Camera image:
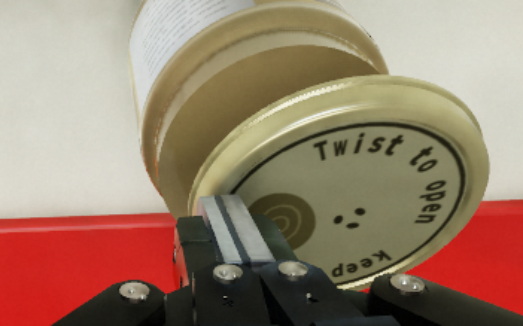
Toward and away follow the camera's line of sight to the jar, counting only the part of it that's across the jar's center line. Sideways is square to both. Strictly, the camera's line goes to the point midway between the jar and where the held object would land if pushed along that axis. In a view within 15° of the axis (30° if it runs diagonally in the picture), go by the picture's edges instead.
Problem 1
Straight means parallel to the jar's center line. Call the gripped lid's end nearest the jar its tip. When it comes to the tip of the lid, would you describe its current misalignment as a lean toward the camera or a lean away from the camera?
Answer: Toward
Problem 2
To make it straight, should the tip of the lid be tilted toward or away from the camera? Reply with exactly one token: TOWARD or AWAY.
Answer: AWAY
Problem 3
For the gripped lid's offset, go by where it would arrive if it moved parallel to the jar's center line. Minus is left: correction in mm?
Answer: -8 mm
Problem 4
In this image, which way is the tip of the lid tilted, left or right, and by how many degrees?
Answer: Right, 4.4 degrees
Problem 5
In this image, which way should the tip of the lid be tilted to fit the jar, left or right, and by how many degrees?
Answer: Left, 4.4 degrees
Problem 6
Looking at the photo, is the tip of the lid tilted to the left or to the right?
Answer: To the right.
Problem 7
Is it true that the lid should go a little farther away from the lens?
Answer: No
